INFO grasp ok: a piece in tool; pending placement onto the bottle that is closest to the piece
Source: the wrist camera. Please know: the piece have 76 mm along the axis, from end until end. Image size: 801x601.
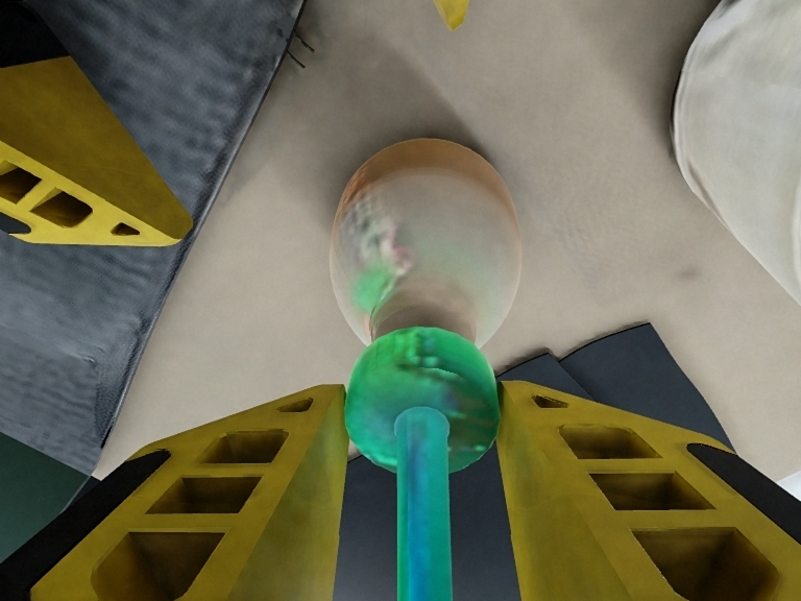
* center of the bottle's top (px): [422, 349]
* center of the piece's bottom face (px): [422, 386]
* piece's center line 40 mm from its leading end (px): [421, 559]
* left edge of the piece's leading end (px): [350, 384]
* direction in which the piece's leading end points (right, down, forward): [0.04, -0.47, 0.88]
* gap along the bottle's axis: 12 mm
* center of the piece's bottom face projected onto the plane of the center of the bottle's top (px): [422, 354]
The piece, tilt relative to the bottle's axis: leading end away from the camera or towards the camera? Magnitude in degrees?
away, 1°
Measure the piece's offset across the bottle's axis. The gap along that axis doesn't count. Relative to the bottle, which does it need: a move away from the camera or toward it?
toward
